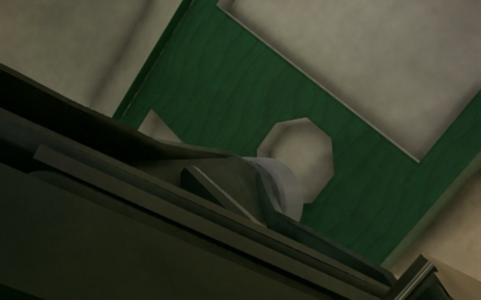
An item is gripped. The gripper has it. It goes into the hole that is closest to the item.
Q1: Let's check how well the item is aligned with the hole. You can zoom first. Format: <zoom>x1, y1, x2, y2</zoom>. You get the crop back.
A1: <zoom>140, 40, 400, 300</zoom>
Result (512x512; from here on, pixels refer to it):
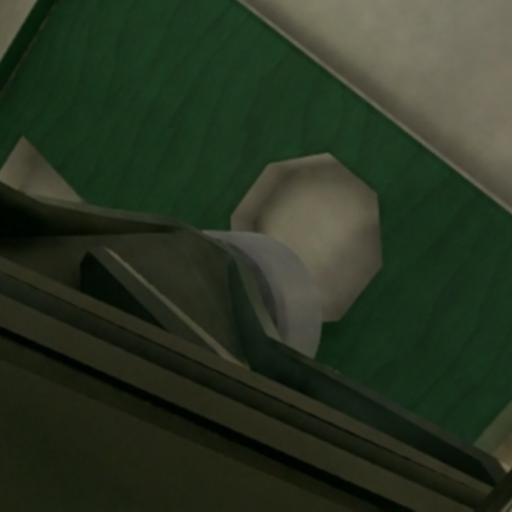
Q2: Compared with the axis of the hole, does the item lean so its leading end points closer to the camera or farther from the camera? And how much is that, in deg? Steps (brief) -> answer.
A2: If it were straight, the item would be seen about 32° from end-on
It's seen about 31° from end-on
Its rear end leans 32 - 31 = 1° closer to the camera, so its leading end points farther from the camera
=> Farther, 1°
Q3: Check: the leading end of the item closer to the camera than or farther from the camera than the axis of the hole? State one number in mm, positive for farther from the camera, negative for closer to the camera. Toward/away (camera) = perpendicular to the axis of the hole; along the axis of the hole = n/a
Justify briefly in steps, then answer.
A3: Leading end at (248,316), hole at (299,239)
Gap along the axis ≈ 18.5 mm
Pushed straight in, it lands at (306,320)
Its miss has a component of 17.4 px closer to the camera
Scale that way ≈ 5.15 px/mm
Offset = 17.4 / 5.15 = 3.4 mm
=> -3.4
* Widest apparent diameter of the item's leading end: 169 px
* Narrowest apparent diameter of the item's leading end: 144 px
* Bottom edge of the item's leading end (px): (240,399)
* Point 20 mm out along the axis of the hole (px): (237,226)
